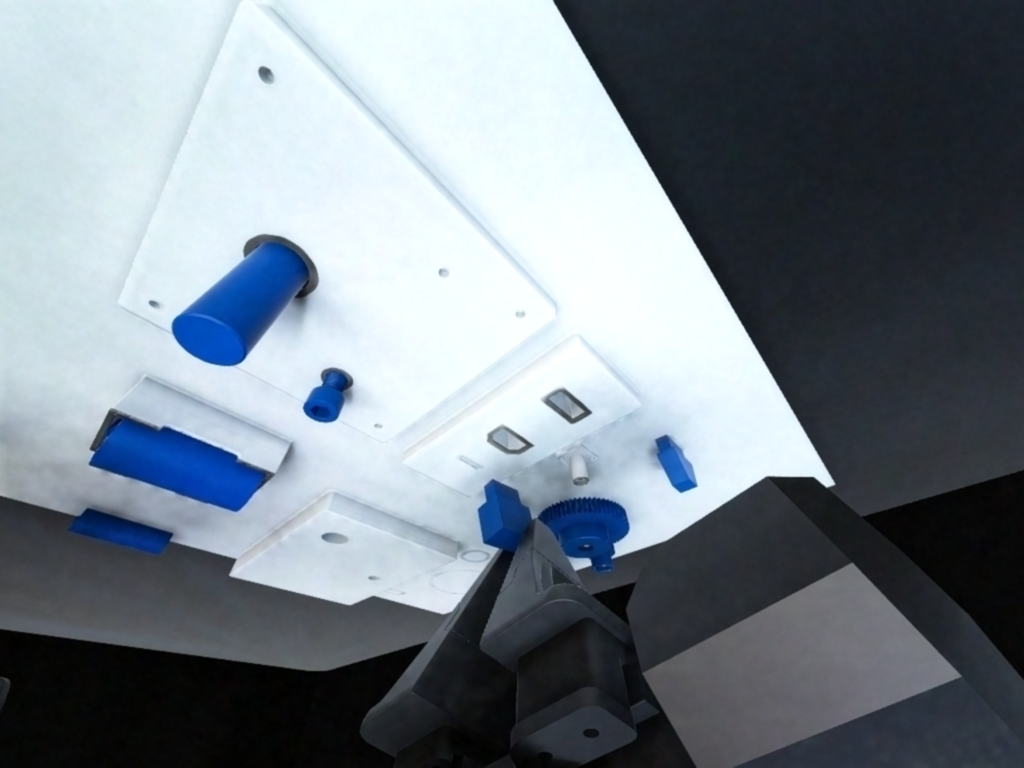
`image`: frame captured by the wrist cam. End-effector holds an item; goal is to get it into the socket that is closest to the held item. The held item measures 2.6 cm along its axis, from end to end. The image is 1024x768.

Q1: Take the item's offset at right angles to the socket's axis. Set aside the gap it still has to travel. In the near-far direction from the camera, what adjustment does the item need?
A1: Move it nearer the camera.

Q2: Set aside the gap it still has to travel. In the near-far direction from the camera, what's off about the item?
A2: It's too far from the camera.

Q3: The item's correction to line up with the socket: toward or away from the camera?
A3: Toward

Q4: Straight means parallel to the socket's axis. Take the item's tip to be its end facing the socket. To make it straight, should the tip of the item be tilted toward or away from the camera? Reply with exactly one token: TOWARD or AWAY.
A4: TOWARD

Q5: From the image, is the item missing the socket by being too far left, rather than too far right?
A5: Yes

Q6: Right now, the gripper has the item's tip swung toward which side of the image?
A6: Left

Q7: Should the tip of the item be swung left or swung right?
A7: It should be swung right.

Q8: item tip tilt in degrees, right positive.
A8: -11
